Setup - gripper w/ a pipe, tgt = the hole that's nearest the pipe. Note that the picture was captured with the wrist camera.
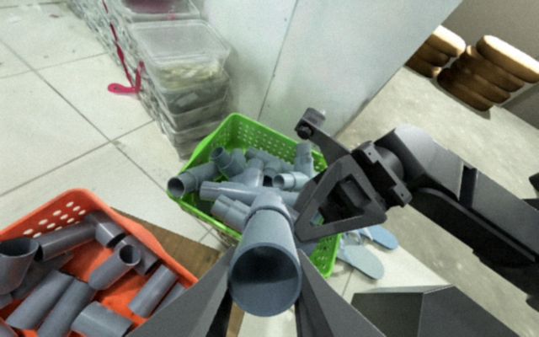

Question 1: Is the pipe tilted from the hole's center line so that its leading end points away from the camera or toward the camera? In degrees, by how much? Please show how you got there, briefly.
If it were straight, the pipe would be seen about 17° from end-on
It's seen about 19° from end-on
Its tail end leans 19 - 17 = 2° away from the camera, so its leading end points toward the camera
Answer: toward, 2 deg

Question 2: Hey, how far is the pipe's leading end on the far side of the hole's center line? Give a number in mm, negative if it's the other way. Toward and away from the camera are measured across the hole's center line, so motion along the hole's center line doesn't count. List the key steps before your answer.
Leading end at (268, 232), hole at (267, 231)
Gap along the axis ≈ 7.1 mm
Pushed straight in, it lands at (268, 229)
Its miss has a component of 2.1 px toward the camera
Scale that way ≈ 1.39 px/mm
Offset = 2.1 / 1.39 = 1.5 mm
Answer: -1.5
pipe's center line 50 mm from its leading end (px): (265, 271)
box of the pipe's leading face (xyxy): [245, 210, 290, 254]
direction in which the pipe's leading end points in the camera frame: [0.02, -0.01, 1.00]
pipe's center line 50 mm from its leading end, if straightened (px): (266, 268)
